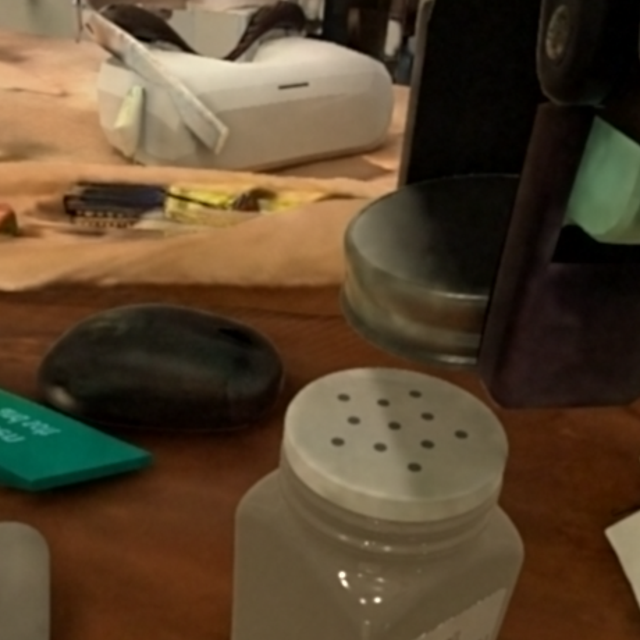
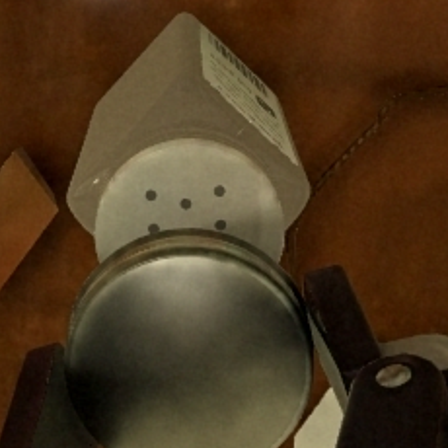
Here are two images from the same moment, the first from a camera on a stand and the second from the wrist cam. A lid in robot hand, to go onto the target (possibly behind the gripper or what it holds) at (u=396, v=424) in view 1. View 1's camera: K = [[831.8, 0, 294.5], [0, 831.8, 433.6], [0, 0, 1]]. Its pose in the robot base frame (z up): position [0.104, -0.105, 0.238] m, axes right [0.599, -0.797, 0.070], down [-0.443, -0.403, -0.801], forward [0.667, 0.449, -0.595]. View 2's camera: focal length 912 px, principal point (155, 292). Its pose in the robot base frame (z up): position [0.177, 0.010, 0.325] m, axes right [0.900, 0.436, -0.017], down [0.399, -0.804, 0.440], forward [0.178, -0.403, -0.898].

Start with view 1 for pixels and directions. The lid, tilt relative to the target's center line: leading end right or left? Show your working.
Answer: Leading end at (485, 295)
10 mm back along its center line: (489, 234)
If it were straight, that would be at (499, 234)
The difference has a component of 9.6 px left
At about 6.92 px/mm, that's 9.6 / 6.92 = 1.4 mm
Its tail end leans asin(1.4 / 10) = 8° that way, so its leading end points right
=> Right

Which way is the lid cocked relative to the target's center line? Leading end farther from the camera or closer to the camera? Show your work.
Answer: If it were straight, the lid would be seen about 65° from end-on
It's seen about 61° from end-on
Its tail end leans 65 - 61 = 4° closer to the camera, so its leading end points farther from the camera
=> Farther
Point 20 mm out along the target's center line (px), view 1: (414, 324)
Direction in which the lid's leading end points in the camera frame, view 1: [0.08, 0.79, 0.61]
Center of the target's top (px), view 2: (189, 239)
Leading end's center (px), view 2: (189, 347)
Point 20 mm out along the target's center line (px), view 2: (191, 281)
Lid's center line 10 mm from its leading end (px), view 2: (187, 368)
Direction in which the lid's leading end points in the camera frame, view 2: [0.07, -0.31, 0.95]
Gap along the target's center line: 27.0 mm
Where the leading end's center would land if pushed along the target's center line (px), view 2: (187, 282)
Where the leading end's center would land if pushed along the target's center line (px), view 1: (453, 435)
